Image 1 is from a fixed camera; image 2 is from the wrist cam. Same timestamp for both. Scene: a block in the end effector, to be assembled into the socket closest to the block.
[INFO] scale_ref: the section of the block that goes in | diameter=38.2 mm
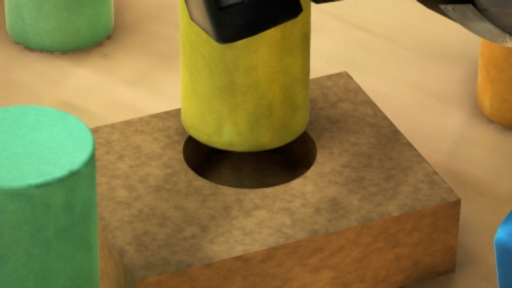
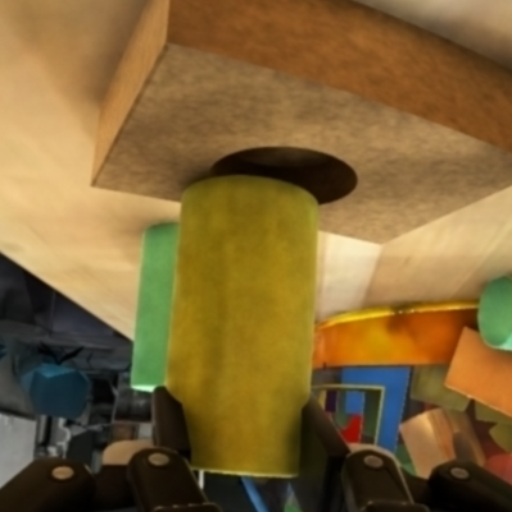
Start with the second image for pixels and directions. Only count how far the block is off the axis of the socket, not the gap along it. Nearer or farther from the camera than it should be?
farther
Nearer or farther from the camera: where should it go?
nearer
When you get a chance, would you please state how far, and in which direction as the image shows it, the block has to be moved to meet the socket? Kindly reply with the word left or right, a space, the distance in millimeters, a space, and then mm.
right 8.8 mm
